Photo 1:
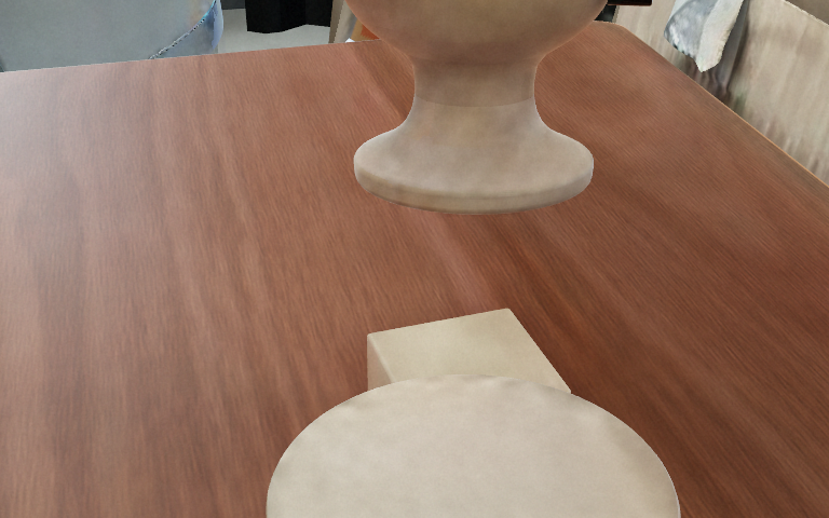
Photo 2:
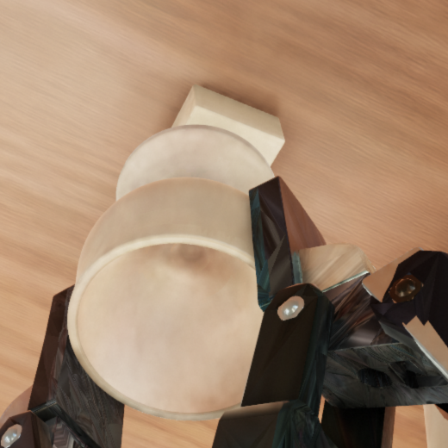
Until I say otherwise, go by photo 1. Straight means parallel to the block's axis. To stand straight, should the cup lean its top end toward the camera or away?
toward

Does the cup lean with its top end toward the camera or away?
away

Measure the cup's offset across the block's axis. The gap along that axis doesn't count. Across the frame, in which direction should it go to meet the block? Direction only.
left

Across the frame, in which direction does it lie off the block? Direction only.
right

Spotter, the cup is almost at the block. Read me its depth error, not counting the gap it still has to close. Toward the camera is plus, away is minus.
-11.9 mm

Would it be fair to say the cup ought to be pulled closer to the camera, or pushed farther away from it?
pulled

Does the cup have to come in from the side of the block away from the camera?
Yes
